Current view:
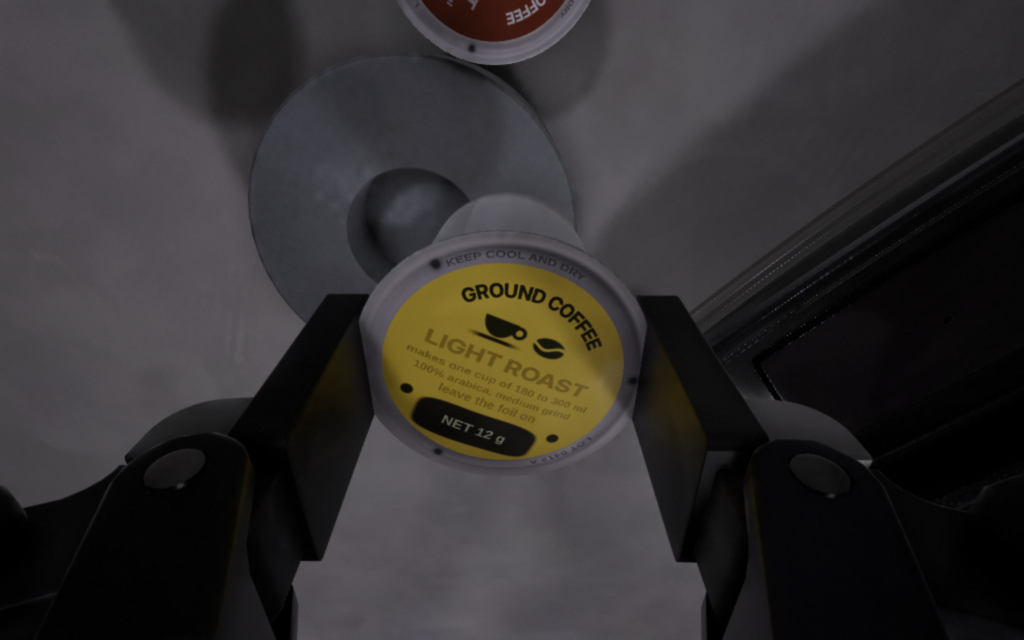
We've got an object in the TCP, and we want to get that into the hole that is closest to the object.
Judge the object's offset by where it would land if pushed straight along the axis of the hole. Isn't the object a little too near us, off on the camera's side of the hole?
Yes
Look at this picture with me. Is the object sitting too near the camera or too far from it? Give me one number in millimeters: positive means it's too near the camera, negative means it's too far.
+11 mm
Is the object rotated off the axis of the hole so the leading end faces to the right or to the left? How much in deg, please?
0°
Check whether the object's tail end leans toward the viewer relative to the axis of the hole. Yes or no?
no
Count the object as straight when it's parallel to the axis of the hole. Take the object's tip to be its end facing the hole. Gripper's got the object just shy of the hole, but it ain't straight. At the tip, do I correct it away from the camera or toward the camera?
Away
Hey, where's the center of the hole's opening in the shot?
x=414, y=236
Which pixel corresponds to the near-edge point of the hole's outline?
x=430, y=171
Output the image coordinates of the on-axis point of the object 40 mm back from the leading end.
x=503, y=357
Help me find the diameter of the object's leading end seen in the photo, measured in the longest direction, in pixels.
150 px
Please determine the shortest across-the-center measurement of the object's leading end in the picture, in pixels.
137 px
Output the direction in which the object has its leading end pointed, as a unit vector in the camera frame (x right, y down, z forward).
[0.01, -0.51, 0.86]
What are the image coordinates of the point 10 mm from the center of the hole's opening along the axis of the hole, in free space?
x=408, y=247
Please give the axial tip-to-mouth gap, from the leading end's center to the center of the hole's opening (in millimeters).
30 mm
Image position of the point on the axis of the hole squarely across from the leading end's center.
x=394, y=274
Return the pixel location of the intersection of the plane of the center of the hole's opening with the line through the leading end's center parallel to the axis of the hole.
x=508, y=228
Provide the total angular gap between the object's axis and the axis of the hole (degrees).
3°
